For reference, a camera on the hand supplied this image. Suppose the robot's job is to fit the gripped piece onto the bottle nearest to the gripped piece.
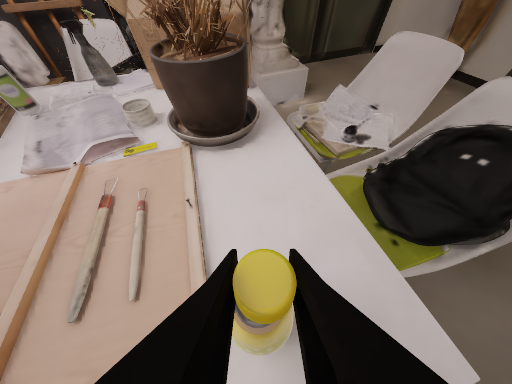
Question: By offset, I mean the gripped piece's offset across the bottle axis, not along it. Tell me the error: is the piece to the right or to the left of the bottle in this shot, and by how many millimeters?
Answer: To the right, 3.4 millimeters

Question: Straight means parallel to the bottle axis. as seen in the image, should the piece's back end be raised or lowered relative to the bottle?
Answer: it should be lowered.

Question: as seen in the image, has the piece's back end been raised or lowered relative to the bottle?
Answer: it's been raised.

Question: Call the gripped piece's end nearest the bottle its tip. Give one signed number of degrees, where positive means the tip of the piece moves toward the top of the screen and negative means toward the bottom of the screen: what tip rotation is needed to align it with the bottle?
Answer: 5

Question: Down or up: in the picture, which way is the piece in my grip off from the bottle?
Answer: up
